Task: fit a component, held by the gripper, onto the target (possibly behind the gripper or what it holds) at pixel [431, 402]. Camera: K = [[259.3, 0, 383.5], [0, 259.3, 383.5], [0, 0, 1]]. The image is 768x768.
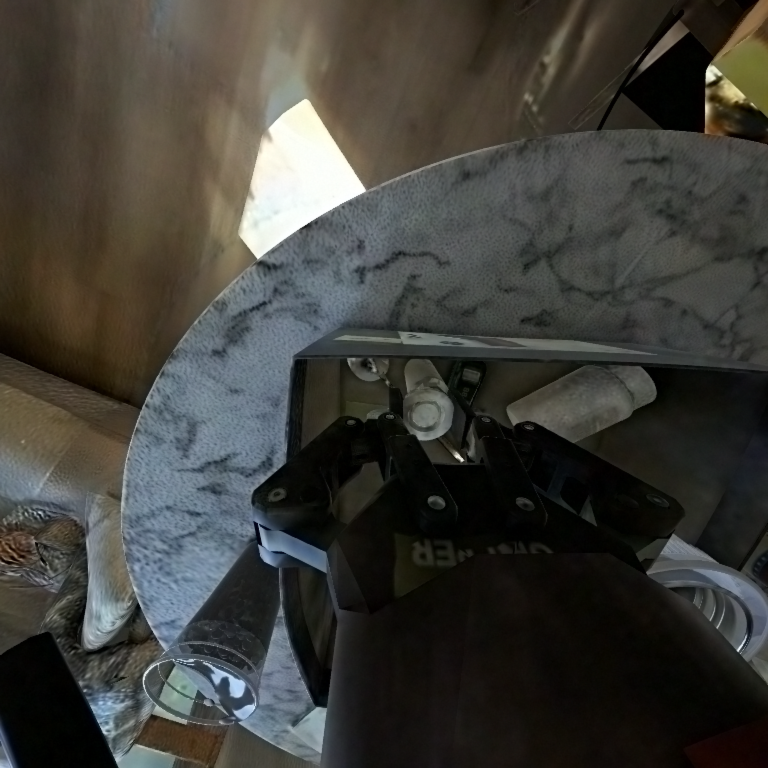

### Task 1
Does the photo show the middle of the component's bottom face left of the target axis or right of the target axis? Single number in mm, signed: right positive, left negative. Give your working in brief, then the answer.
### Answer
Leading end at (422, 406), target at (431, 402)
Gap along the axis ≈ 1.8 mm
Pushed straight on, it lands at (422, 405)
Its miss has a component of 9.1 px left
Scale that way ≈ 1.55 px/mm
Offset = 9.1 / 1.55 = 5.9 mm
Answer: -5.9
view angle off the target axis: 23 degrees
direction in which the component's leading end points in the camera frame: [-0.01, -0.38, 0.93]
